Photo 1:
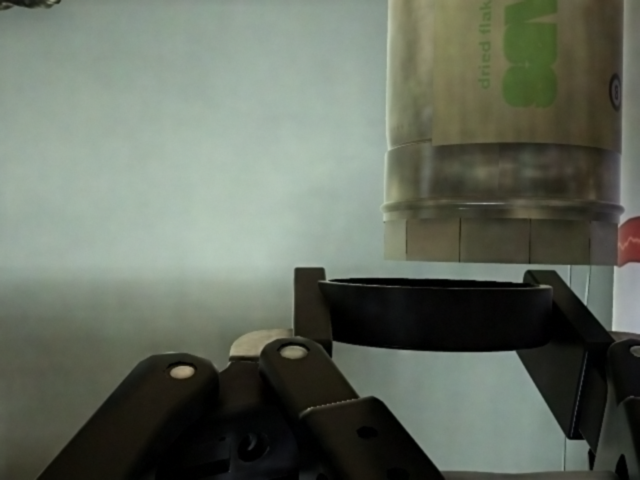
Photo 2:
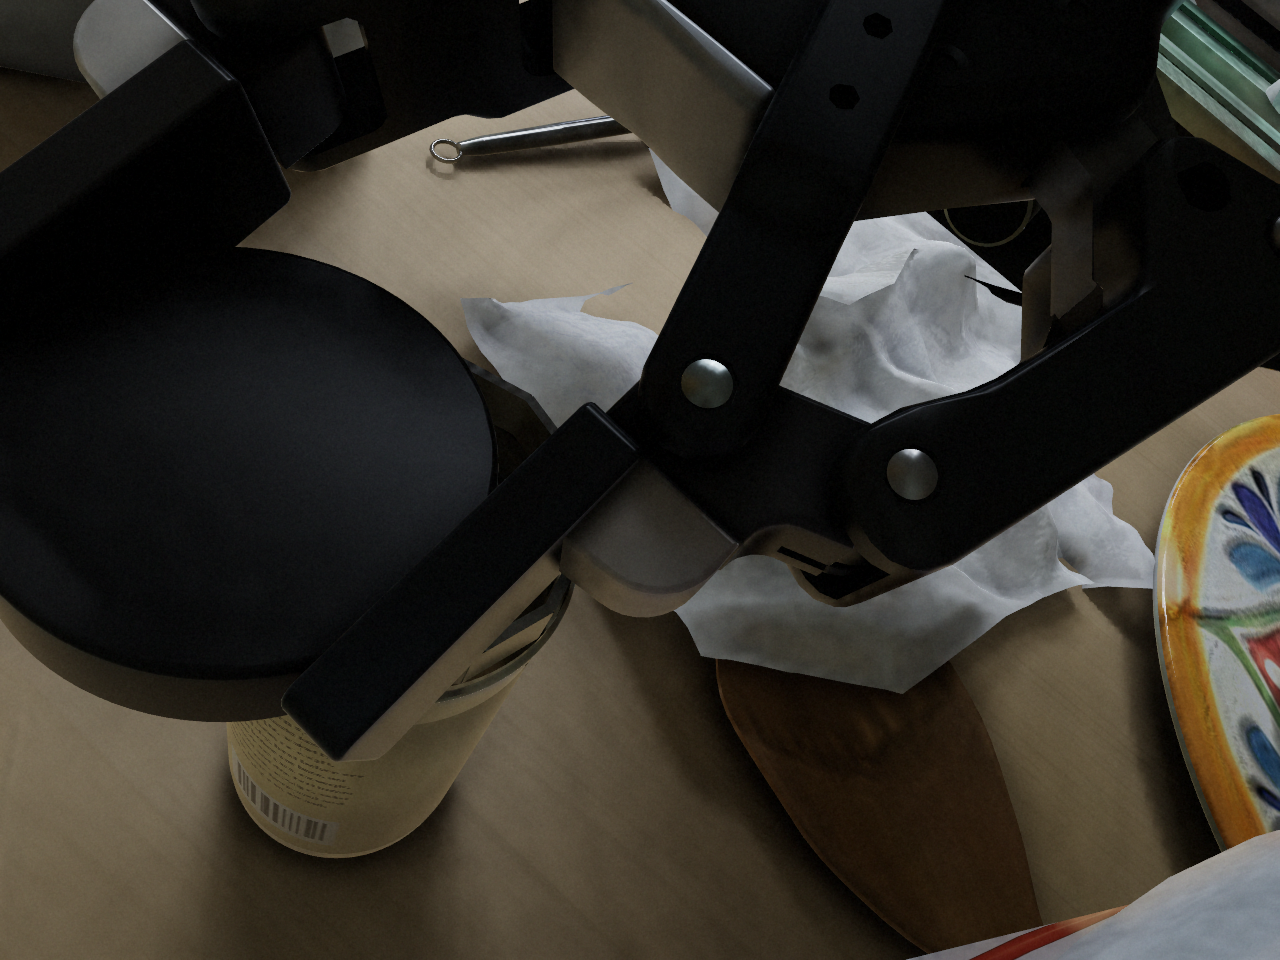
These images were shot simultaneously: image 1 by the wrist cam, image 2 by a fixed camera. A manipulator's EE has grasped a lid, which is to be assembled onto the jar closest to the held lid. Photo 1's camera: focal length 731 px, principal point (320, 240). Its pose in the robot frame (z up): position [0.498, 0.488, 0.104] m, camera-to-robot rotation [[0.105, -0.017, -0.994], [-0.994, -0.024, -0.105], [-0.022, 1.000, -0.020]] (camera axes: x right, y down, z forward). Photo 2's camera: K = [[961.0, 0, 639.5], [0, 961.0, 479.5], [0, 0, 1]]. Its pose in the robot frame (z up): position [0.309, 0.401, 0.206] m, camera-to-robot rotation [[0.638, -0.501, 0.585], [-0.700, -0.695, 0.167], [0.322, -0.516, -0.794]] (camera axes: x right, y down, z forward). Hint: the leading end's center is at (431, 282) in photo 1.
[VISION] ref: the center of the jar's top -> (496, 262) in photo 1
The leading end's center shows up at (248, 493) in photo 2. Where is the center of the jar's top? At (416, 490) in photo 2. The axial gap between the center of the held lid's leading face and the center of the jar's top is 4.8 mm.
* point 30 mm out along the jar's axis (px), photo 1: (494, 416)
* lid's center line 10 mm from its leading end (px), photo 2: (248, 442)
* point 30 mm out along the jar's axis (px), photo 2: (459, 330)
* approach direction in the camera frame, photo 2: [-0.32, 0.52, 0.79]
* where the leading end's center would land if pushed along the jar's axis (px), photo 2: (248, 514)
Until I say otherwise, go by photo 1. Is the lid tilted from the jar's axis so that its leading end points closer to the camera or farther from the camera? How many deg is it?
0°
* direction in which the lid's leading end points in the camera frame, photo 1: [0.02, -1.00, 0.01]
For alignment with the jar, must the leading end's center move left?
no
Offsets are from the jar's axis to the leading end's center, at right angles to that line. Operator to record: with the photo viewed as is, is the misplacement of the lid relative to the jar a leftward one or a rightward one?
Leftward
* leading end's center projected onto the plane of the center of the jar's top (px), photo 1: (432, 260)
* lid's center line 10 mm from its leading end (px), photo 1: (431, 328)
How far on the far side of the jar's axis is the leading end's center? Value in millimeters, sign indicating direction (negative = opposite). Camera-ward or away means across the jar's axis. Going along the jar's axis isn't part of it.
13.7
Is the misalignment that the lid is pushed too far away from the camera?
Yes
